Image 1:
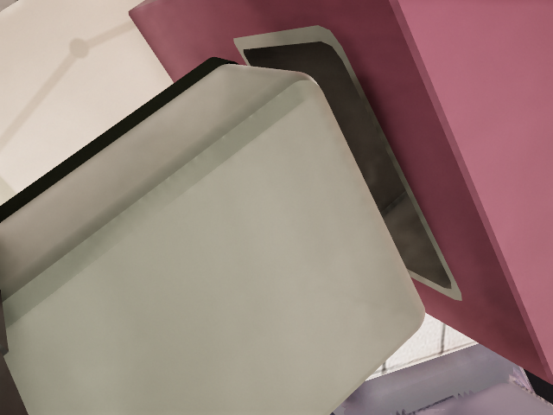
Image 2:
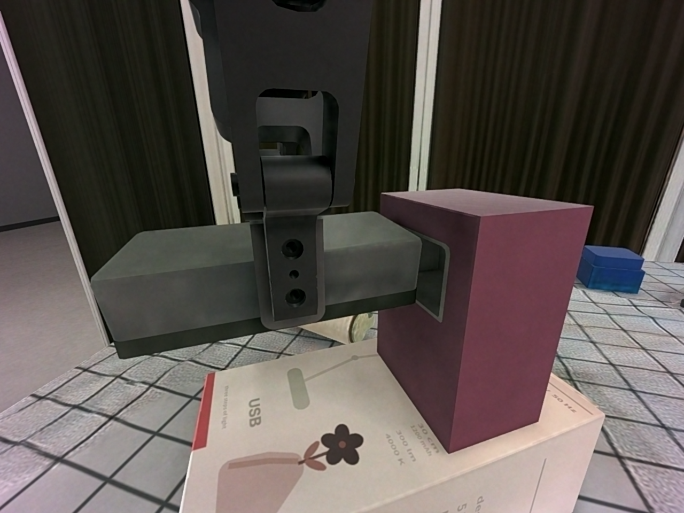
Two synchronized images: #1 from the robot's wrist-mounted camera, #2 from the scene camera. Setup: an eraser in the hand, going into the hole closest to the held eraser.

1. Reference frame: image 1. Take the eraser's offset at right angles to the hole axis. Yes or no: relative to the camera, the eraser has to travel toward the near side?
No
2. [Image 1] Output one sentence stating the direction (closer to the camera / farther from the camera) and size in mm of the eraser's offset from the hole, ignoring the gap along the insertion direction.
The eraser is 7.1 mm closer to the camera.
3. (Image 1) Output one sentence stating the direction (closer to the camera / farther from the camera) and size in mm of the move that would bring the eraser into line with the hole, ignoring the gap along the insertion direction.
Move it 7.1 mm farther from the camera.
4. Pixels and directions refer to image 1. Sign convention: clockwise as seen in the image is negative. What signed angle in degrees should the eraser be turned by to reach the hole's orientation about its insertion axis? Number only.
5
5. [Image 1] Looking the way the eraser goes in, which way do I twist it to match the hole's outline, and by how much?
Counterclockwise, 5°
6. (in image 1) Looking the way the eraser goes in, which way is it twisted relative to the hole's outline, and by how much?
Clockwise, 5°
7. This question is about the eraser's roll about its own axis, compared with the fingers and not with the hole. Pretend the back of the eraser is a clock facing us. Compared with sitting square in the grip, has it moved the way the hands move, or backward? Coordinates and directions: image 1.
It has moved the way the hands move, 2°.
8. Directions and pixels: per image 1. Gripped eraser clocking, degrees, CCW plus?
-2°
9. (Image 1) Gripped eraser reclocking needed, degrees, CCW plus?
+2°
